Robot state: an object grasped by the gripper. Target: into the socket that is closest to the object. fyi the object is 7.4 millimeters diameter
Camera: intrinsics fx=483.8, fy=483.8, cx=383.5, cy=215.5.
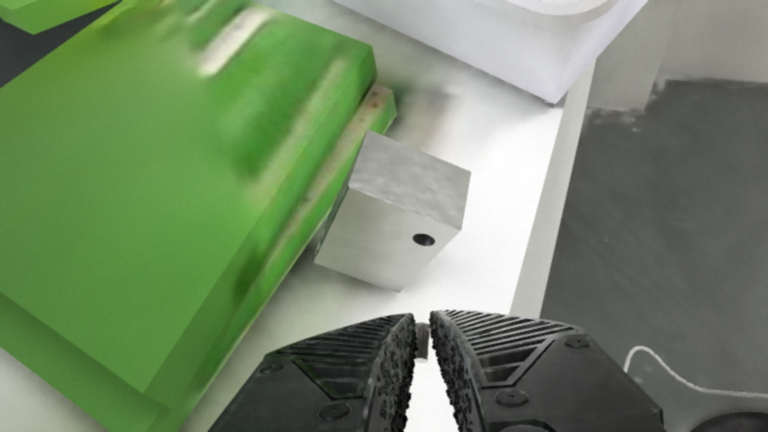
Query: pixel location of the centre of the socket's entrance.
(423, 239)

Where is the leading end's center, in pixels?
(423, 325)

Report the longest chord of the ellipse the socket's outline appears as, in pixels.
23

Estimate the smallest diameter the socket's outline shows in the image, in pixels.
12

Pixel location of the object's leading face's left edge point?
(411, 324)

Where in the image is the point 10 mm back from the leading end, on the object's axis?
(421, 357)

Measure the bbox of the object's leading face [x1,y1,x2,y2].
[411, 320, 435, 331]

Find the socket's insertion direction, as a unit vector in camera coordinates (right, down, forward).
[0.23, -0.81, 0.54]

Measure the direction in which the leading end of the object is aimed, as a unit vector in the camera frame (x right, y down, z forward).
[0.11, -0.78, 0.62]

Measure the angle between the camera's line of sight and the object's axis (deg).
64

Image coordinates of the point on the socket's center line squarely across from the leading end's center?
(403, 331)

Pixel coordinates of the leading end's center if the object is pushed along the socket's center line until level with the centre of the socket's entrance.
(442, 230)

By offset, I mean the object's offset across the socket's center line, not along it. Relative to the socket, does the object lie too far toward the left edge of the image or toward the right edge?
It lies too far toward the right edge.

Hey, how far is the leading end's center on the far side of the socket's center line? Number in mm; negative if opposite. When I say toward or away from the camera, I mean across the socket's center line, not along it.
-8.7

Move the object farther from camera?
Yes

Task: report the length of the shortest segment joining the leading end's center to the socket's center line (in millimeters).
10.4
